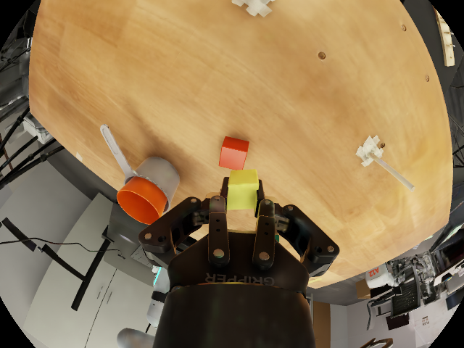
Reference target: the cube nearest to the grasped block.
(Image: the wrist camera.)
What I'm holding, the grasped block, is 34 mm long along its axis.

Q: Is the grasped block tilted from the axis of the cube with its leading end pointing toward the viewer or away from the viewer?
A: away
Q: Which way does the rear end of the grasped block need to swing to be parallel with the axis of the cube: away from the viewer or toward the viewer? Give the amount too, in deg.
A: away, 16.0°
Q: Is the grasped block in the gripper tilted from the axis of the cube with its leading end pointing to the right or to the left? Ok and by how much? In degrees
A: left, 2.7°
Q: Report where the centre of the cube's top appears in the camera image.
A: (232, 159)
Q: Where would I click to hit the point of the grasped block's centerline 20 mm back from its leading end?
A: (241, 189)
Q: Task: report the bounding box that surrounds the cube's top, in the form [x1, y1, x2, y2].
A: [218, 146, 247, 172]
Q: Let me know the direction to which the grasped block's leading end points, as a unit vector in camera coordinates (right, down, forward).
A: [0.06, -0.40, 0.91]
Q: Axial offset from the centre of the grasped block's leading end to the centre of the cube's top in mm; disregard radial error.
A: 37.9 mm
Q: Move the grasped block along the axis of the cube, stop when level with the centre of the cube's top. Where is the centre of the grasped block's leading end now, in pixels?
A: (245, 161)
